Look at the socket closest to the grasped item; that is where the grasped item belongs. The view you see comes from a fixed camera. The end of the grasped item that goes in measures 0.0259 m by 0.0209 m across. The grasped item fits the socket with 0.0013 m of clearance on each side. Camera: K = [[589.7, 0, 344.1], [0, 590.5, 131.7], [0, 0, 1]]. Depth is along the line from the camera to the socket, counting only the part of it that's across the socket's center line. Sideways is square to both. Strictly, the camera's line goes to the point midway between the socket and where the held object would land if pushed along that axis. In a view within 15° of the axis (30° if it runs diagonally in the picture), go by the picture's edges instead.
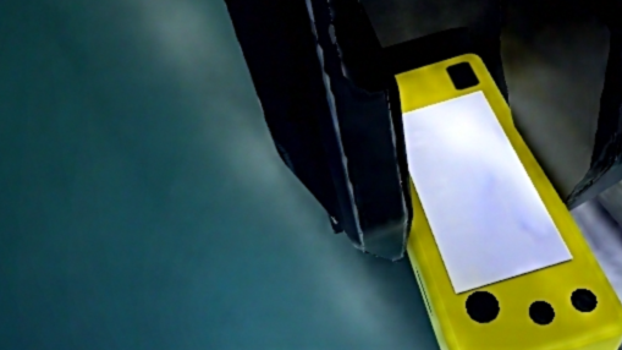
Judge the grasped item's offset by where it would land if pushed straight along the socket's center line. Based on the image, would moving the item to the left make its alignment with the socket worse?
No

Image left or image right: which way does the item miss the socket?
Image right

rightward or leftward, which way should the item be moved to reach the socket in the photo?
leftward

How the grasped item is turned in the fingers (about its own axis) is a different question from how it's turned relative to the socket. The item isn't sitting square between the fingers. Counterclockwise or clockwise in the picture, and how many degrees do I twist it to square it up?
Clockwise, 2°

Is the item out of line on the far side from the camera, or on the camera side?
On the far side from the camera, 3 mm.

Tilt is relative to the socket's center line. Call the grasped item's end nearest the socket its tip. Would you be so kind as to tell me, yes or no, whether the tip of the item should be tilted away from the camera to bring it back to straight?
Yes

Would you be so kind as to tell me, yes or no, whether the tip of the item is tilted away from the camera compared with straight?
No
